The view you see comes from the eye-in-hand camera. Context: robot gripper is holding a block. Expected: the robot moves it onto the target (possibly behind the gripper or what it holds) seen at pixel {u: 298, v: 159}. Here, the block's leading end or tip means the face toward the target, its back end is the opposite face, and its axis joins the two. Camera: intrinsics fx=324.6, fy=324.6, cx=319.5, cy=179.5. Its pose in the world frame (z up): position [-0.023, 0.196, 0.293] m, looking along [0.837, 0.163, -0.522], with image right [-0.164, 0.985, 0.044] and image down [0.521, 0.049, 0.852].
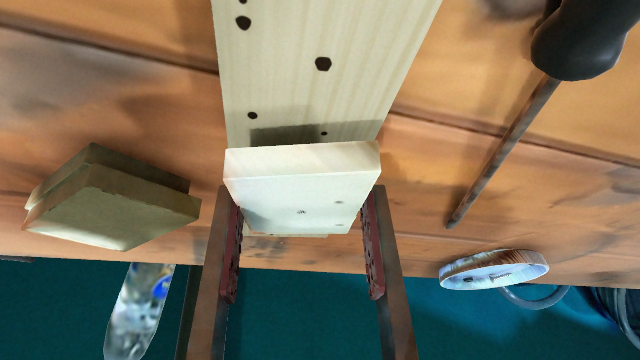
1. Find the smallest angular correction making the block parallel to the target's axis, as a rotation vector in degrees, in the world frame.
[0, -8, 0]
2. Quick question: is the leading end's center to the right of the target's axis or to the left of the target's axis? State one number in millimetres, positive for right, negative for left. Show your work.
Leading end at (300,186), target at (298,159)
Gap along the axis ≈ 11.6 mm
Pushed straight on, it lands at (299,163)
Its miss has a component of 1.1 px right
Scale that way ≈ 2.32 px/mm
Offset = 1.1 / 2.32 = 0.5 mm
Answer: +0.5
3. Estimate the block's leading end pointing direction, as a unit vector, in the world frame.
[-0.15, -0.01, -0.99]
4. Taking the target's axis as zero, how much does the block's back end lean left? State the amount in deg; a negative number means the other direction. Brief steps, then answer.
Leading end at (300,186)
10 mm back along its center line: (300,209)
If it were straight, that would be at (300,207)
The difference has a component of 0.2 px left
At about 2.48 px/mm, that's 0.2 / 2.48 = 0.1 mm
Its back end leans asin(0.1 / 10) = 1° that way, so its leading end points right
Answer: +1
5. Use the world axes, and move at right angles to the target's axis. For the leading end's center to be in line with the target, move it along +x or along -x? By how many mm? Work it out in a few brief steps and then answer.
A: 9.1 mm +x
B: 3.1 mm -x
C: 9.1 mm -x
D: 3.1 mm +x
Move right ≈ -0.5 mm, along [-0.12, 0.99, 0.00]
Move to the far side ≈ -3.2 mm, along [0.99, 0.12, 0.00]
x: -0.5 × -0.12 + -3.2 × 0.99 = -3.1 mm
Answer: B
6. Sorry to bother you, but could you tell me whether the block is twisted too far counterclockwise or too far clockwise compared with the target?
Counterclockwise
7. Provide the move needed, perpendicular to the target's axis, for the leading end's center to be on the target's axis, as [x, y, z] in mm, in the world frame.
[-3.1, -0.8, 0.0]
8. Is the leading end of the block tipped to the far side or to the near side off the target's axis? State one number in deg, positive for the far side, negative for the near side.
-8
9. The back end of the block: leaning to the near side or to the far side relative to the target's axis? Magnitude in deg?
far side, 8 degrees
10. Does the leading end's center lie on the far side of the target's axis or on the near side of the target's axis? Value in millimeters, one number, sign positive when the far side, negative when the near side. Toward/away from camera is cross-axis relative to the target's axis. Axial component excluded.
+3.2
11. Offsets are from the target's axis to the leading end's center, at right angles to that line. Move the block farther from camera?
No
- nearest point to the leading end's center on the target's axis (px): (298,182)
